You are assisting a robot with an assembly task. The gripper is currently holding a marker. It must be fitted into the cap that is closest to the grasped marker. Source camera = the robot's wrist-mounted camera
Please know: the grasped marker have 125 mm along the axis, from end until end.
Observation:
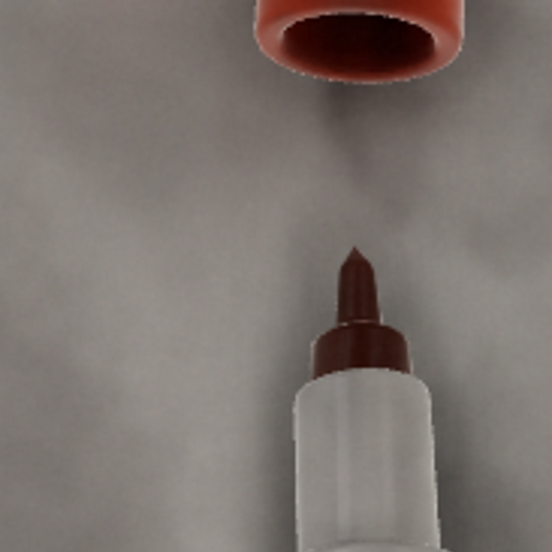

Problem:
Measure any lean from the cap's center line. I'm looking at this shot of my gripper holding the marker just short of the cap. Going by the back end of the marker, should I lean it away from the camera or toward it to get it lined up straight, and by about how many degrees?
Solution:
Away from the camera, 13°

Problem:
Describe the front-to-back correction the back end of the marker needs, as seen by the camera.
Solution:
Leaning away from the camera

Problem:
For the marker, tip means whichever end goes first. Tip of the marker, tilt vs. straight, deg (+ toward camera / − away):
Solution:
-13°

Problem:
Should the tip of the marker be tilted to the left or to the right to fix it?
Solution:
The tip should be tilted to the right.
